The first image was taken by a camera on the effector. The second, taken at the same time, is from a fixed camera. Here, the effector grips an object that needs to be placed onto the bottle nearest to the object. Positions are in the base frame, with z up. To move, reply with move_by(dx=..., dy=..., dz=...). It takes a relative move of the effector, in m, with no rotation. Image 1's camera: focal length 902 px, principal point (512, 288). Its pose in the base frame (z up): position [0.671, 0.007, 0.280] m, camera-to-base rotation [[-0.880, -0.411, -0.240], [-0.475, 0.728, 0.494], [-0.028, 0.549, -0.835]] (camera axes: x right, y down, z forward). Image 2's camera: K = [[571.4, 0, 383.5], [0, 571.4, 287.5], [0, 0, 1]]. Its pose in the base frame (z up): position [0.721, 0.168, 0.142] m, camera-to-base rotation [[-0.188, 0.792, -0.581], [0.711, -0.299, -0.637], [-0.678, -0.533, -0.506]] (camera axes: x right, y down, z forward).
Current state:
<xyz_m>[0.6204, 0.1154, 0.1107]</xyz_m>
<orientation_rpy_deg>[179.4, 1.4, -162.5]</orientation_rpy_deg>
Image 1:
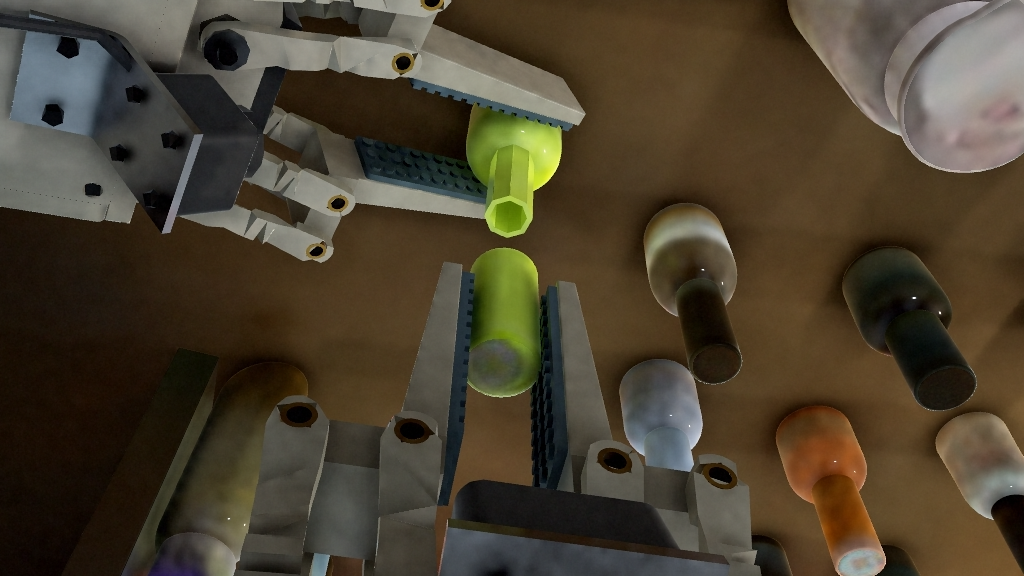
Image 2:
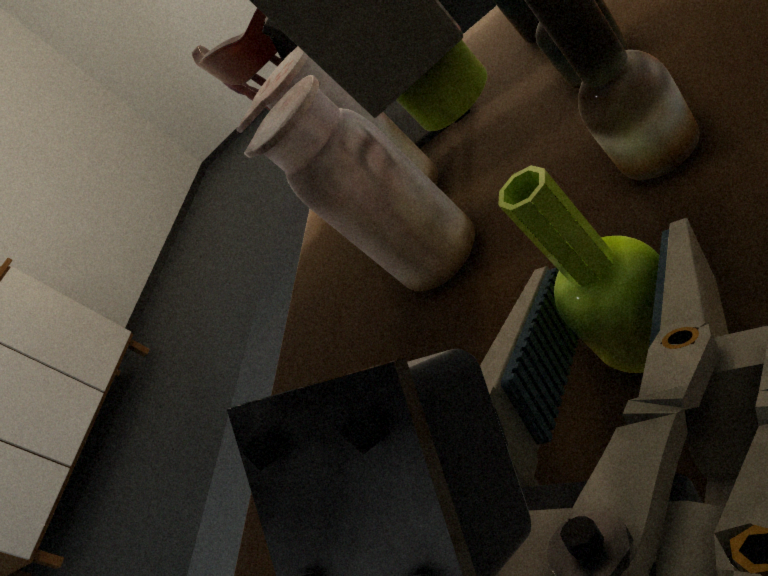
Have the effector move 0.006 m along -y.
move_by(dx=0.0000, dy=-0.0060, dz=0.0000)
